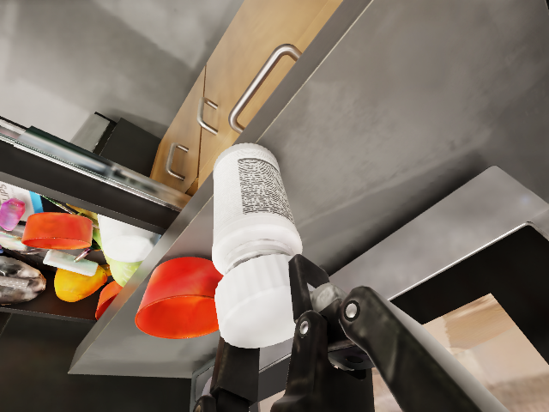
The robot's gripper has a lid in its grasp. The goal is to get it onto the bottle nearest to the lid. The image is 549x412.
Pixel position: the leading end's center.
[263, 287]

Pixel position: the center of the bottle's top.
[261, 277]

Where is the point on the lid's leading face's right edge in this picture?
[309, 275]

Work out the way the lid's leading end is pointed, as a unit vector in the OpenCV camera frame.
[-0.27, -0.59, 0.76]

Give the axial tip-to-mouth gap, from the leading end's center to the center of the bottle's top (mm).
6.0 mm

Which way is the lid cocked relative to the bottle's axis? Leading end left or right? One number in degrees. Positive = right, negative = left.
-6.4

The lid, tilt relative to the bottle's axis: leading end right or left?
left

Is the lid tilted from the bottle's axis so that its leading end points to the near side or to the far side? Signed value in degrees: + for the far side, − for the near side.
4.8

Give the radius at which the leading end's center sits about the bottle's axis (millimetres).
0.7 mm
